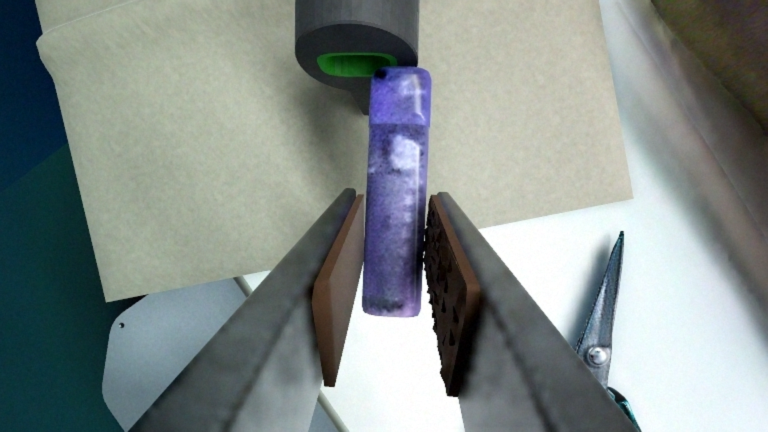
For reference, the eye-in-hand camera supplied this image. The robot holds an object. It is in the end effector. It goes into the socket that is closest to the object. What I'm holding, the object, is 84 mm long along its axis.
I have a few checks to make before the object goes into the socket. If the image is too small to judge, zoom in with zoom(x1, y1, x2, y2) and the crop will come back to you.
zoom(220, 0, 560, 340)
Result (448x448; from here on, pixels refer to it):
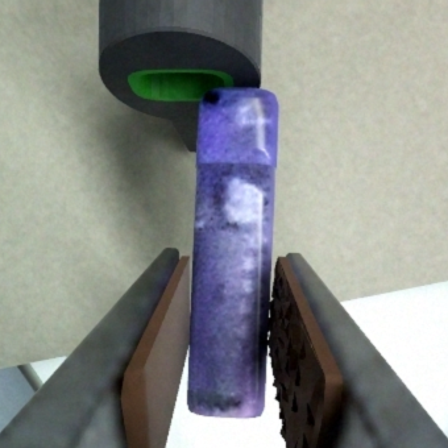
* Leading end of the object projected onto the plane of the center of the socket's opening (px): (239, 92)
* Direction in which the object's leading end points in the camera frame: [0.04, -1.00, -0.03]
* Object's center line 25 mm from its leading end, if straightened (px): (236, 192)
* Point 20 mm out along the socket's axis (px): (180, 165)
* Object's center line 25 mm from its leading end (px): (234, 192)

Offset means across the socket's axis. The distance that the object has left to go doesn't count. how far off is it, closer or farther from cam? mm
farther, 1.8 mm
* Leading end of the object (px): (239, 96)
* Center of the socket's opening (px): (181, 86)
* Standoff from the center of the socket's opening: 1.0 mm
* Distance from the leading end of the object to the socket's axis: 15.1 mm
